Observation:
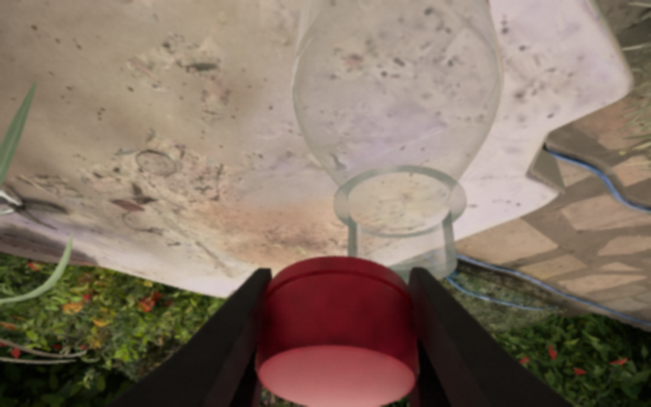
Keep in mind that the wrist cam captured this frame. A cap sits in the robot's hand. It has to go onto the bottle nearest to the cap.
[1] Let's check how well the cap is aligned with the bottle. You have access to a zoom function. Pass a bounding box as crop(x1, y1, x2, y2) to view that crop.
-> crop(90, 17, 480, 407)
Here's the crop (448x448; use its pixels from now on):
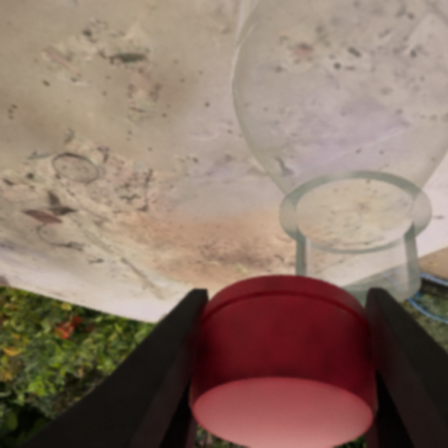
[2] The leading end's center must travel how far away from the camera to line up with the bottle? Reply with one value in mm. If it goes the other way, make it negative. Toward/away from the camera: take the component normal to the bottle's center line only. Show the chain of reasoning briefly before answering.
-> Leading end at (284, 325), bottle at (356, 286)
Gap along the axis ≈ 9.0 mm
Pushed straight on, it lands at (286, 282)
Its miss has a component of 2.8 px nearer to the camera
Scale that way ≈ 1.98 px/mm
Offset = 2.8 / 1.98 = 1.4 mm
Answer: 1.4
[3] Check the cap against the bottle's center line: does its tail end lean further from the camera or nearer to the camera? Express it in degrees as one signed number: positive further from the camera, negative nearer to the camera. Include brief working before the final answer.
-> Leading end at (284, 325)
10 mm back along its center line: (283, 374)
If it were straight, that would be at (282, 379)
The difference has a component of 3.2 px nearer to the camera
At about 1.35 px/mm, that's 3.2 / 1.35 = 2.4 mm
Its tail end leans asin(2.4 / 10) = 14° that way, so its leading end points further from the camera
Answer: -14
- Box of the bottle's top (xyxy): [294, 258, 420, 308]
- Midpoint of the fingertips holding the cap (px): (285, 310)
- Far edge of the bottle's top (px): (353, 308)
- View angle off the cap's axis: 58°
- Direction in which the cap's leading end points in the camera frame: [0.05, -0.70, 0.72]
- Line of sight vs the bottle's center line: 67°
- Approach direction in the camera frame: [0.06, -0.85, 0.53]
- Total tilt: 14°
